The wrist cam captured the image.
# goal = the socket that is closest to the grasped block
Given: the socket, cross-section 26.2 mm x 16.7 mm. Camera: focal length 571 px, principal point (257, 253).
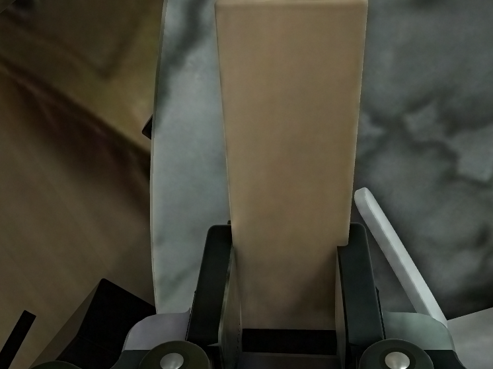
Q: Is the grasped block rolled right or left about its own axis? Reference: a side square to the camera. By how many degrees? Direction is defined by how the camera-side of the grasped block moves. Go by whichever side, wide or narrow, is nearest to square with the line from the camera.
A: Left, 0.6 degrees
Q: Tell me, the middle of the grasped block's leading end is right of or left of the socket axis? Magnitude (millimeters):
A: 0 mm
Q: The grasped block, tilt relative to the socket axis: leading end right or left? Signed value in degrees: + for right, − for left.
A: 0.1
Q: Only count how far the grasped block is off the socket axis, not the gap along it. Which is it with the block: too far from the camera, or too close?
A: Too far from the camera, 4 mm.
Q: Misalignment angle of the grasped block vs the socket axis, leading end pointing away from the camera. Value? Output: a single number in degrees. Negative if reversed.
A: 0.0
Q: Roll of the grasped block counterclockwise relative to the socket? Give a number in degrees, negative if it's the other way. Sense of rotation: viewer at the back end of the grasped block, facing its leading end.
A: 1.3
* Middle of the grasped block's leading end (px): (290, 309)
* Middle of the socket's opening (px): (288, 327)
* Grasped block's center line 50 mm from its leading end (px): (290, 126)
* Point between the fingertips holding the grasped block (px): (290, 256)
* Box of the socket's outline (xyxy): [232, 303, 342, 355]
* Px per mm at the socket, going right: 4.0
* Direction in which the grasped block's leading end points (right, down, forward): [0.03, 0.78, 0.63]
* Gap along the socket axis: 3 mm
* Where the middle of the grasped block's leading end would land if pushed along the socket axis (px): (290, 317)
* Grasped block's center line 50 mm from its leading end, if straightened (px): (290, 126)
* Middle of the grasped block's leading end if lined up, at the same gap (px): (288, 319)
